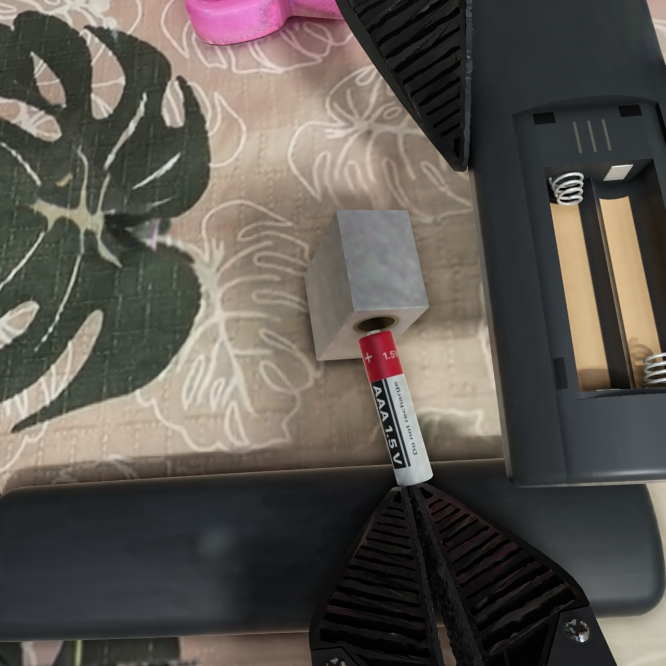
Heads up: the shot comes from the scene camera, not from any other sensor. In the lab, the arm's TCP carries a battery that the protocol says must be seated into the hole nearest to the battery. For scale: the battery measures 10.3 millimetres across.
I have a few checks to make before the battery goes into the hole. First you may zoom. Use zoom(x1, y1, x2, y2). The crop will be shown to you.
zoom(270, 290, 470, 490)
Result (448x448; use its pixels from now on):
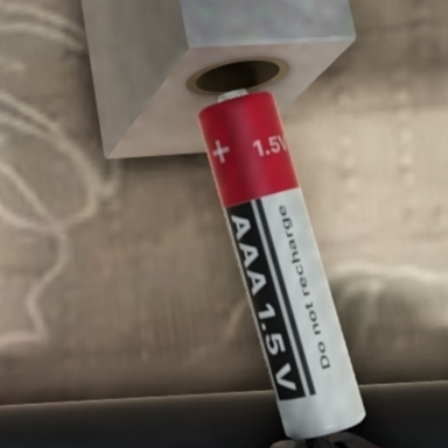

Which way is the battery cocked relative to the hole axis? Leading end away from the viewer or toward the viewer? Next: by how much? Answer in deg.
Toward, 13°

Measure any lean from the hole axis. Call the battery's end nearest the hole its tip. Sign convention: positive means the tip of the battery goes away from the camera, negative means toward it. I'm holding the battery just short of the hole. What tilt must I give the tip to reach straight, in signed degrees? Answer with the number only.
13

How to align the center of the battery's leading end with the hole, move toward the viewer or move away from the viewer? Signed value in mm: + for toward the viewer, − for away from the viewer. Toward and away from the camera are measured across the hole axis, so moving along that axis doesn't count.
-4

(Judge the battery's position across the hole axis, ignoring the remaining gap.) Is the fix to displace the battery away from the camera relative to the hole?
Yes

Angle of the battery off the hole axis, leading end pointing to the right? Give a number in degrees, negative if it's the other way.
-5

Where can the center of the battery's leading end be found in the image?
(231, 92)

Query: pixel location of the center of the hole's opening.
(237, 76)

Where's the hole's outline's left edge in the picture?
(195, 84)

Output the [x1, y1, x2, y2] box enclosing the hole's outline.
[195, 60, 279, 91]

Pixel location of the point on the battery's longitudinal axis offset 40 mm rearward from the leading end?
(317, 395)

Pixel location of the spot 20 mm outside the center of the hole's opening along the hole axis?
(264, 221)

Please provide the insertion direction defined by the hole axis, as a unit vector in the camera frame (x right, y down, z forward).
[-0.15, -0.93, 0.33]

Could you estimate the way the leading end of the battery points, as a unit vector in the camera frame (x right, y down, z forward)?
[-0.26, -0.96, 0.11]

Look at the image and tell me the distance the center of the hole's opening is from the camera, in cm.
17.8 cm

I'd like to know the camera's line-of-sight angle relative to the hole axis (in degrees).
71°

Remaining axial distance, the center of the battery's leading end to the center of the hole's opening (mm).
3 mm

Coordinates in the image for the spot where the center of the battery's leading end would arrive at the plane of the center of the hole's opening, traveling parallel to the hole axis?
(227, 69)
